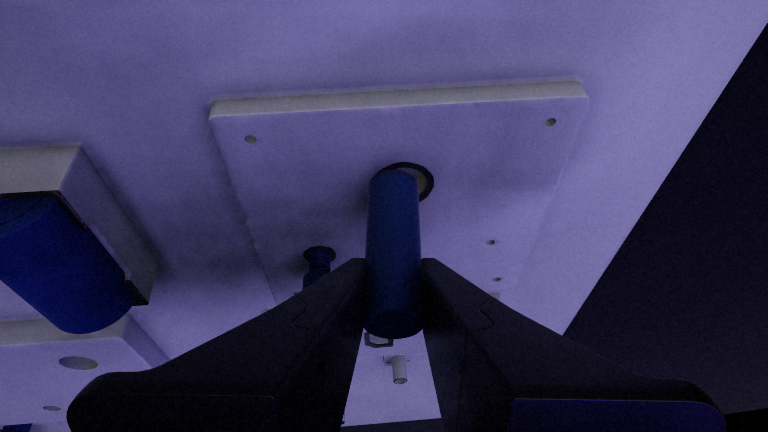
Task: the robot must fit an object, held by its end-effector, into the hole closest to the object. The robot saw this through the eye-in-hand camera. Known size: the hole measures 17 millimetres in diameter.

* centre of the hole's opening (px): (401, 185)
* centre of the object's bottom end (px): (393, 186)
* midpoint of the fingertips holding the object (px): (398, 268)
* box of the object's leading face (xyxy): [368, 168, 418, 202]
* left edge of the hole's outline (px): (376, 189)
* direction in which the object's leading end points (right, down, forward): [0.02, -0.76, 0.65]
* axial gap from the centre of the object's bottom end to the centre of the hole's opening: 5 mm
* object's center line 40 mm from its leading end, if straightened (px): (407, 294)
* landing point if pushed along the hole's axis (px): (391, 175)
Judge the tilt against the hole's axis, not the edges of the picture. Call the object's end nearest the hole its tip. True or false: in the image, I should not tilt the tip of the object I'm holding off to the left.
False
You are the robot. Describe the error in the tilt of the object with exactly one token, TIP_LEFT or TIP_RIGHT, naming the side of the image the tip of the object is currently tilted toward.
TIP_RIGHT
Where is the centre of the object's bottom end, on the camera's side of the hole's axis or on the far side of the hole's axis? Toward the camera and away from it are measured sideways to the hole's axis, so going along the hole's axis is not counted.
camera's side
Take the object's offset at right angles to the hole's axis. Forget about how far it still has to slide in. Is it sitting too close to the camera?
Yes
